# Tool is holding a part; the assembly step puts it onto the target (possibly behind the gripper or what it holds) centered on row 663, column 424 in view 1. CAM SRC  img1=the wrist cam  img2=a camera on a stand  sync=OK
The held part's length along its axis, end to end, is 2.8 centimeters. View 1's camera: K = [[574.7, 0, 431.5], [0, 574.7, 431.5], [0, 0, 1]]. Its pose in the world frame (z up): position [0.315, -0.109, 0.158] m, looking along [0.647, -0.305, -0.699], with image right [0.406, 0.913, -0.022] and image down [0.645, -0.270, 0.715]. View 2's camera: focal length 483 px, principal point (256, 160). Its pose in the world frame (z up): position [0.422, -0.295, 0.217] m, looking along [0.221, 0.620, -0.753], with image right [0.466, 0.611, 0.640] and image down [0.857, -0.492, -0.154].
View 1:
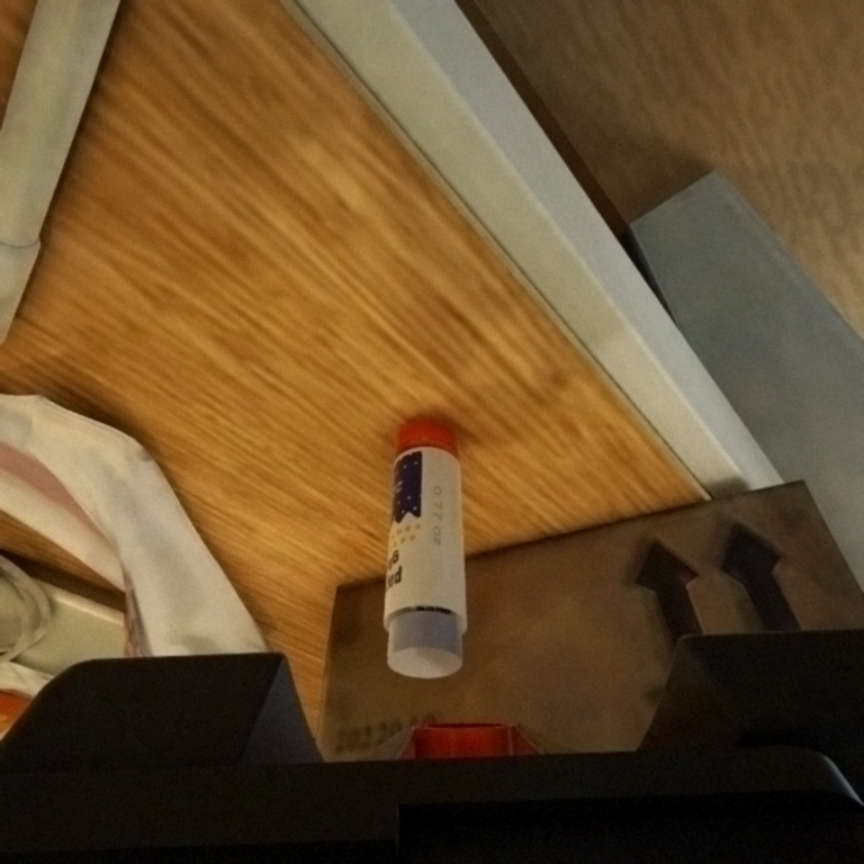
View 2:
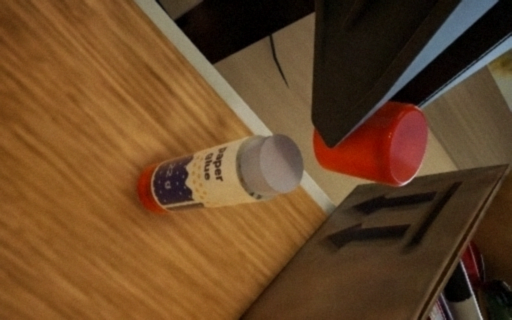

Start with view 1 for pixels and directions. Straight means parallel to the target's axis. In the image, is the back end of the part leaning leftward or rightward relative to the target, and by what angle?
Rightward, 1.8°

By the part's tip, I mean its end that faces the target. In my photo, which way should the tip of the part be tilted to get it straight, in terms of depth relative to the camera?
Away from the camera

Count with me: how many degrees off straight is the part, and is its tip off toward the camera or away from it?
19.9 degrees, toward the camera.

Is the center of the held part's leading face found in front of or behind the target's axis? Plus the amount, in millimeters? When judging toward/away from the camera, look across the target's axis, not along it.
6.6 mm in front

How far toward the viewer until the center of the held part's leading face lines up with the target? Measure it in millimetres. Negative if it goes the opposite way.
-6.6
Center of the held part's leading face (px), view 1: (463, 725)
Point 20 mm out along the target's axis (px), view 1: (422, 738)
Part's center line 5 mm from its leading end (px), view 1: (464, 747)
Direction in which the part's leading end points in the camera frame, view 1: [-0.01, -0.91, 0.41]
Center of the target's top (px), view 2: (282, 163)
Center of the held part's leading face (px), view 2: (337, 133)
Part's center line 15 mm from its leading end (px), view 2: (373, 140)
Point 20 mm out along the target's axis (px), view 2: (323, 154)
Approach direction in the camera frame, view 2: [-0.64, 0.15, 0.75]
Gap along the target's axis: 18.7 mm
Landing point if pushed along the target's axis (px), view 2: (299, 143)
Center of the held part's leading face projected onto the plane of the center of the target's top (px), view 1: (462, 654)

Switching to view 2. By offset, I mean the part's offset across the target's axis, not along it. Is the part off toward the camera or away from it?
away

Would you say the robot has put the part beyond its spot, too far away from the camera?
Yes
